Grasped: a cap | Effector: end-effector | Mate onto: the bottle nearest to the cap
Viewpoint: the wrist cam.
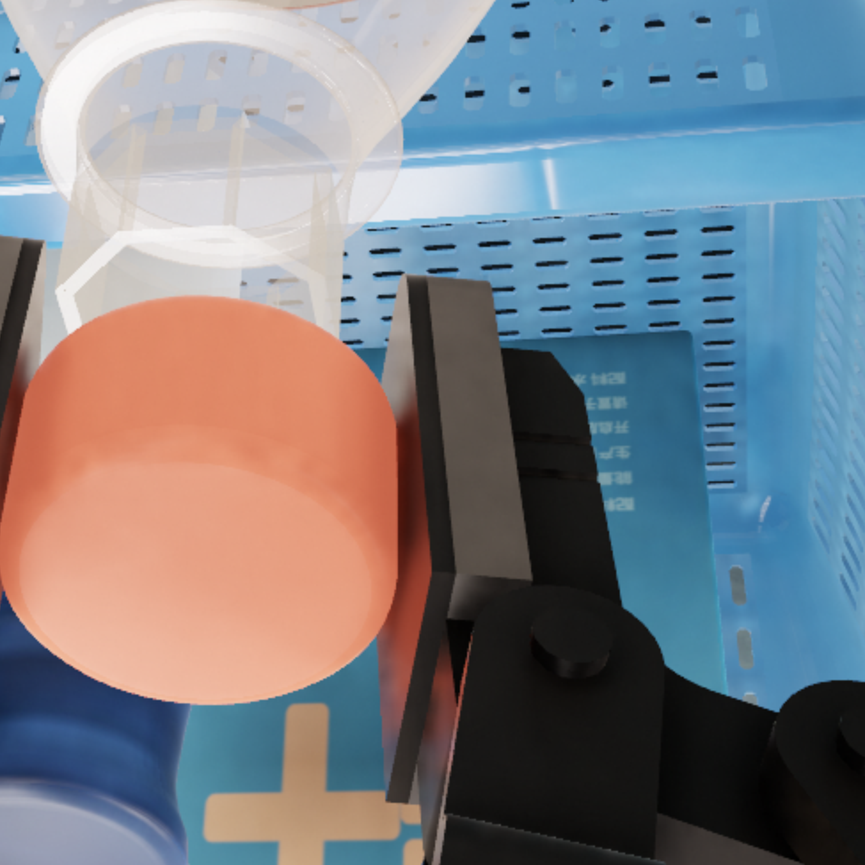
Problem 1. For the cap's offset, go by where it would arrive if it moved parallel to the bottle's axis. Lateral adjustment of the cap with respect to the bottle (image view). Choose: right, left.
Left
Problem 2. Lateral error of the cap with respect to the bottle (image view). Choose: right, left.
Right
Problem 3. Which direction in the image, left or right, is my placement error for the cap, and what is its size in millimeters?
Right, 1.7 mm
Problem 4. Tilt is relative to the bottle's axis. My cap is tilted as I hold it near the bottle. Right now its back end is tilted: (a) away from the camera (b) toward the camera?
b
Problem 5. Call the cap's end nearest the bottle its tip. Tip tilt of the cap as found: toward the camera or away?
As found, the tip is tilted 6.9° away from the camera.
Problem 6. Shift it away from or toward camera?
Away
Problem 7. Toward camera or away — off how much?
3.2 mm toward the camera.
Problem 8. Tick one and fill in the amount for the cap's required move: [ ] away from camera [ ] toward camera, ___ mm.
Away from camera, 3.2 mm
